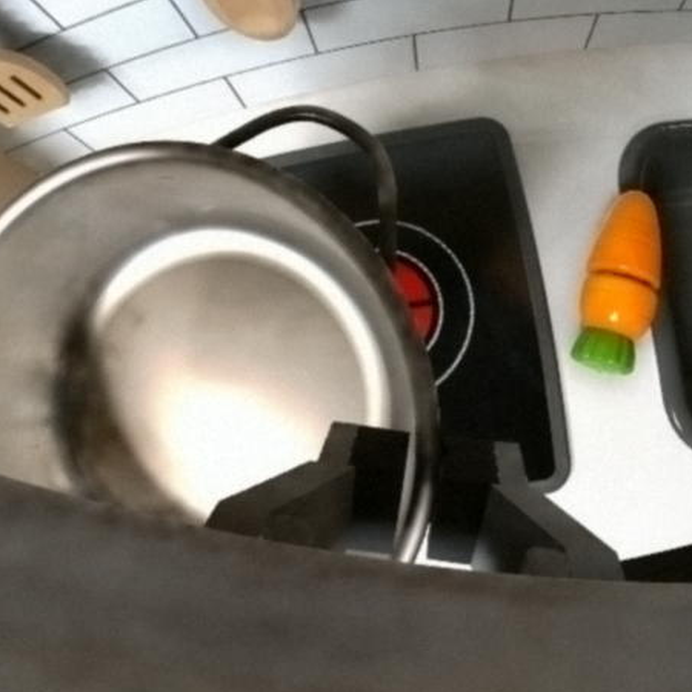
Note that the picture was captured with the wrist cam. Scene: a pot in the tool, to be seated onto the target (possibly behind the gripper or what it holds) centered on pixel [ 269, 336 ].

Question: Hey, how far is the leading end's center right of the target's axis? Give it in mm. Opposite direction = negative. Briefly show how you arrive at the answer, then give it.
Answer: Leading end at (216, 409), target at (269, 336)
Gap along the axis ≈ 126.2 mm
Pushed straight on, it lands at (310, 403)
Its miss has a component of 40.7 px right
Scale that way ≈ 1.96 px/mm
Offset = 40.7 / 1.96 = 20.8 mm
Answer: 20.8

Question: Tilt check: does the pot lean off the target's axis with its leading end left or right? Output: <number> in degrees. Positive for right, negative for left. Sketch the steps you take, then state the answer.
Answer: Leading end at (216, 409)
50 mm back along its center line: (132, 437)
If it were straight, that would be at (127, 414)
The difference has a component of 4.8 px right
At about 4.23 px/mm, that's 4.8 / 4.23 = 1.1 mm
Its tail end leans asin(1.1 / 50) = 1° that way, so its leading end points left
Answer: -1

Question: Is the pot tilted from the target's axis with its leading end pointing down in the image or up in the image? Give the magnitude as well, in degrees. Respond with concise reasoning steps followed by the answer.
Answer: Leading end at (216, 409)
50 mm back along its center line: (132, 437)
If it were straight, that would be at (127, 414)
The difference has a component of 22.8 px down in the image
At about 4.92 px/mm, that's 22.8 / 4.92 = 4.6 mm
Its tail end leans asin(4.6 / 50) = 5° that way, so its leading end points up in the image
Answer: up, 5°

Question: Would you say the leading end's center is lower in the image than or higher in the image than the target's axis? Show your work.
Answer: Leading end at (216, 409), target at (269, 336)
Gap along the axis ≈ 126.2 mm
Pushed straight on, it lands at (310, 403)
Its miss has a component of 67.4 px down in the image
Scale that way ≈ 2.02 px/mm
Offset = 67.4 / 2.02 = 33.4 mm
Answer: lower
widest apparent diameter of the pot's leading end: 336 px
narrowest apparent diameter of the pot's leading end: 313 px
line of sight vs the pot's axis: 21°
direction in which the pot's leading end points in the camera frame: [0.19, -0.01, 0.98]
